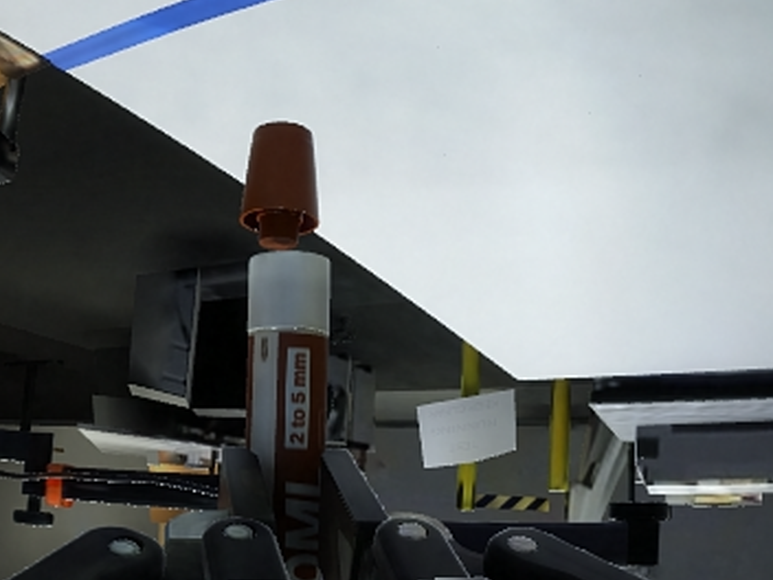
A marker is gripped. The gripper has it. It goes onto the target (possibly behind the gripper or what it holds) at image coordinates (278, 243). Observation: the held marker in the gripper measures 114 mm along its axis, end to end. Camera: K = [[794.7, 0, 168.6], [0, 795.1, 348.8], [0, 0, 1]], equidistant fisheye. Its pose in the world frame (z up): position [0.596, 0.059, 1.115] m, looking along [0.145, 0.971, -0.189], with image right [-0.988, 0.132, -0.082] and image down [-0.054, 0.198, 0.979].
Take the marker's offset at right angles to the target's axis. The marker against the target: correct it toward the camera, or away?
away
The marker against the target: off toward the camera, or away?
toward the camera
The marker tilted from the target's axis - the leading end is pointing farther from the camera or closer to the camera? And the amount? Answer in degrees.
Closer, 4 degrees
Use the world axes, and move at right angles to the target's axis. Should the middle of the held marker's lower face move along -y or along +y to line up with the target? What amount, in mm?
+y, 5.9 mm
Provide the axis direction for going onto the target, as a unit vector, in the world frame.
[0.00, 0.00, -1.00]
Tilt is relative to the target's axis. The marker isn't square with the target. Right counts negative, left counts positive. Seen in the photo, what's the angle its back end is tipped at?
-2°
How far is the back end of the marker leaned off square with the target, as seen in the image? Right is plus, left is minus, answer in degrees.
2°
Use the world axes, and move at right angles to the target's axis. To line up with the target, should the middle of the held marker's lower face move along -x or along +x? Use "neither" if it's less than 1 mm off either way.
+x
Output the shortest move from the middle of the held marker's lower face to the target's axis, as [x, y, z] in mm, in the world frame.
[2.7, 5.9, 0.0]
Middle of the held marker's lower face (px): (289, 260)
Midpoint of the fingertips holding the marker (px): (280, 490)
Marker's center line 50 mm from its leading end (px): (283, 489)
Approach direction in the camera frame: [0.08, -0.98, 0.19]
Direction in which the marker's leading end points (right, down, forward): [0.04, -0.99, 0.13]
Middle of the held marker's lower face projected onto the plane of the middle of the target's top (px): (290, 235)
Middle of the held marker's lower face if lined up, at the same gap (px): (277, 267)
